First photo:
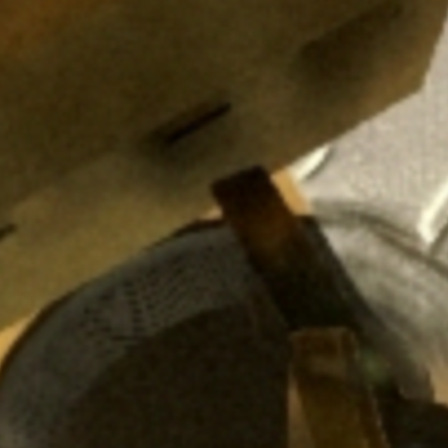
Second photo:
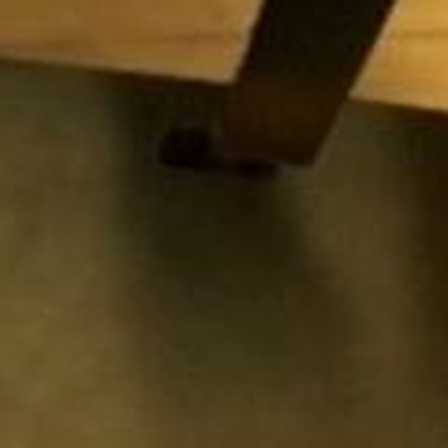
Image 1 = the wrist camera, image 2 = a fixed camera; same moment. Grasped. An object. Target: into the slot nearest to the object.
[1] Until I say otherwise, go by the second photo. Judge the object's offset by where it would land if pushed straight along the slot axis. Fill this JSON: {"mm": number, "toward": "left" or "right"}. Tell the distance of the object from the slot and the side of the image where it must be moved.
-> {"mm": 1, "toward": "left"}
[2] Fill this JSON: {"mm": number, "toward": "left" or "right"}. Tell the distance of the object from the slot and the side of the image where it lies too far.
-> {"mm": 1, "toward": "right"}
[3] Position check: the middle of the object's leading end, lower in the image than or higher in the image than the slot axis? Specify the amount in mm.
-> Lower, 2 mm
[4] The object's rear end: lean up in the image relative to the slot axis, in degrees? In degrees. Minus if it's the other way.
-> +12
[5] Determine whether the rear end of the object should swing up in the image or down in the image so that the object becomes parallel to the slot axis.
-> Down
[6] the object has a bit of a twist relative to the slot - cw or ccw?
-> cw
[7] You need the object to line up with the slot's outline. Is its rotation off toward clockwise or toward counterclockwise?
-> It's off toward clockwise.
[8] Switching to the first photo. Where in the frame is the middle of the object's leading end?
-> [234, 173]
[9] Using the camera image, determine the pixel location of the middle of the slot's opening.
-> [198, 123]
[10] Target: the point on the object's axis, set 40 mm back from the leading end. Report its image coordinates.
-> [389, 425]
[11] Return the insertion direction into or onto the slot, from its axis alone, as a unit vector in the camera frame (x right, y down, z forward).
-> [-0.52, -0.78, 0.35]
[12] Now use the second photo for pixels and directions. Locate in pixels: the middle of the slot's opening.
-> [220, 153]
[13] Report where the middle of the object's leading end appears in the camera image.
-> [260, 154]
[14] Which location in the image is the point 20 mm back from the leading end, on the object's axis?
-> [321, 17]
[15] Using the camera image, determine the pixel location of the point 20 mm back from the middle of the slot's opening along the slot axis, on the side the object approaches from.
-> [300, 76]
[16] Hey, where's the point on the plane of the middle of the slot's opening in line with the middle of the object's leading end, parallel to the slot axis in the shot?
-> [231, 180]
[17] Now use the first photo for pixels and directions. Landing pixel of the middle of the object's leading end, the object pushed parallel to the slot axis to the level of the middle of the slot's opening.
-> [203, 127]
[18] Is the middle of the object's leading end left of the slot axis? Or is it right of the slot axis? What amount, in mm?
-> 0 mm
